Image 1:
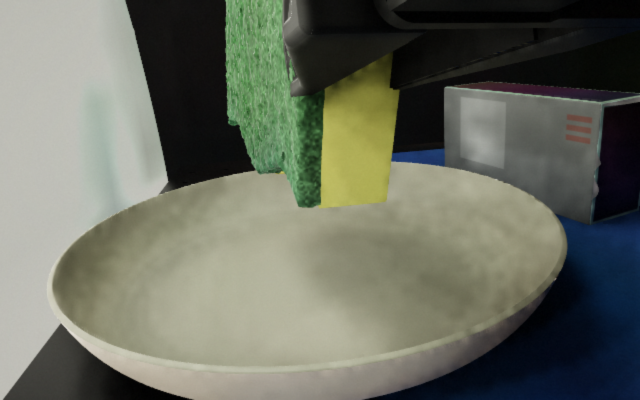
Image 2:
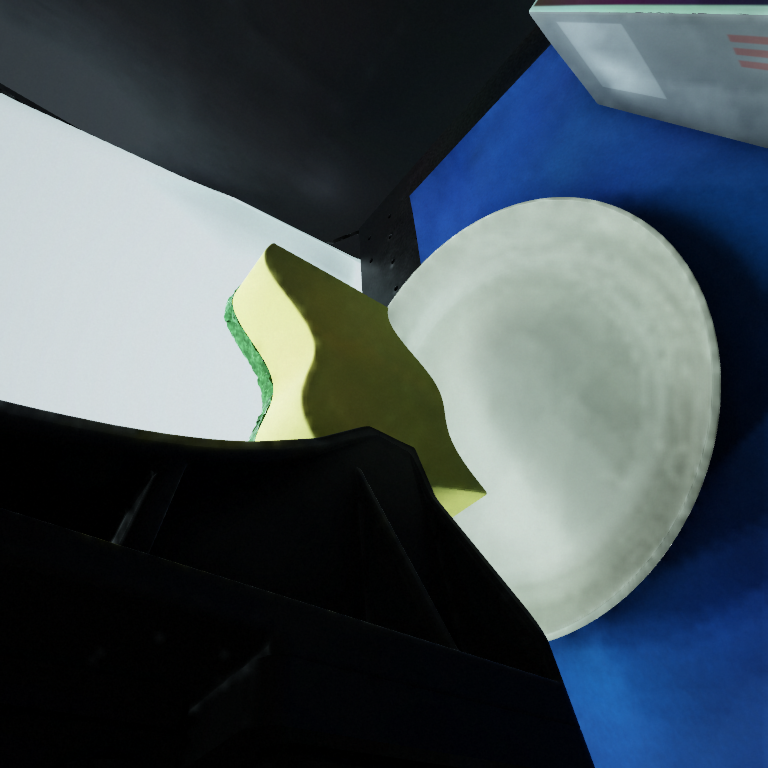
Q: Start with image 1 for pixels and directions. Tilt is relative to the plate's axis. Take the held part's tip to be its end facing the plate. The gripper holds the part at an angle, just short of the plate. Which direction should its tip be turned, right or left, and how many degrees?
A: Right, 6 degrees
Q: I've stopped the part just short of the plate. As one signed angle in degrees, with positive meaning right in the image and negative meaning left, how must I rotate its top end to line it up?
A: -6°
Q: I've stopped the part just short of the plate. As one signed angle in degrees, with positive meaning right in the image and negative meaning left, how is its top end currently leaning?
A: 6°
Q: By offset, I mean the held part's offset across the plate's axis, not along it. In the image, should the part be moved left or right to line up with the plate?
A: Right
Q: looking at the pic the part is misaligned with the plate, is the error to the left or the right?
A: to the left
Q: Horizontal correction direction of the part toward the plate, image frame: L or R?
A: R
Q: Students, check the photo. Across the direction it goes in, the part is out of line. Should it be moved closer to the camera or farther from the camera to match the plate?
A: Farther
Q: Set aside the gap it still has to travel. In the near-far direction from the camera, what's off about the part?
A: It's too near the camera.
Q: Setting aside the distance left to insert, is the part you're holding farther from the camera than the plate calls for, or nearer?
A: Nearer
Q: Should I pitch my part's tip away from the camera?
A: No.
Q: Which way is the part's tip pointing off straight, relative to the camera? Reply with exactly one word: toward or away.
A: away
